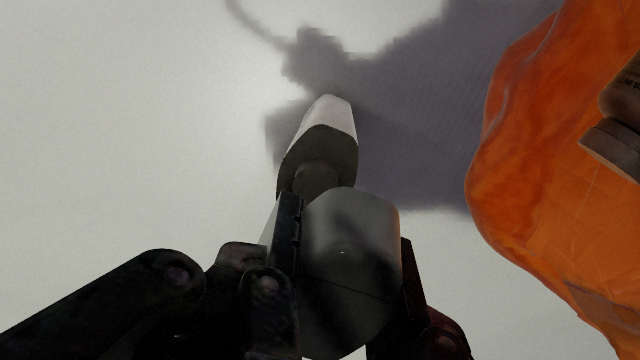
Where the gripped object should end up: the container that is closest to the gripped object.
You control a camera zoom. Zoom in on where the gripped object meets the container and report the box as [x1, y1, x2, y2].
[160, 120, 400, 360]
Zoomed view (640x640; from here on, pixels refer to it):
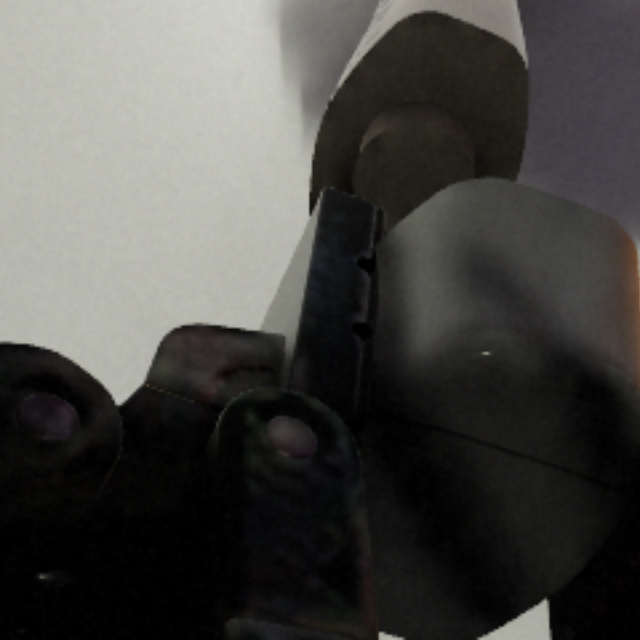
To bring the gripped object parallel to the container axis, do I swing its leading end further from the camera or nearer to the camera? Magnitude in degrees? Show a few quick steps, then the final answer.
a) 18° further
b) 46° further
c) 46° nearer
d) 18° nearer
If it were straight, the gripped object would be seen about 27° from end-on
It's seen about 45° from end-on
Its back end leans 45 - 27 = 18° further from the camera, so its leading end points nearer to the camera
Answer: a
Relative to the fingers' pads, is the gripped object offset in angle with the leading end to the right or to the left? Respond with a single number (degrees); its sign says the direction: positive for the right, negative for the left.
0
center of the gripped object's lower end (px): (471, 343)
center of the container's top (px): (413, 183)
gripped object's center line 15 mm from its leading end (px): (465, 449)
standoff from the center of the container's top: 49.4 mm
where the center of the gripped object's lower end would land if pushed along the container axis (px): (473, 192)
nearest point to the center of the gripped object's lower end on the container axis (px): (391, 331)
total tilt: 19°
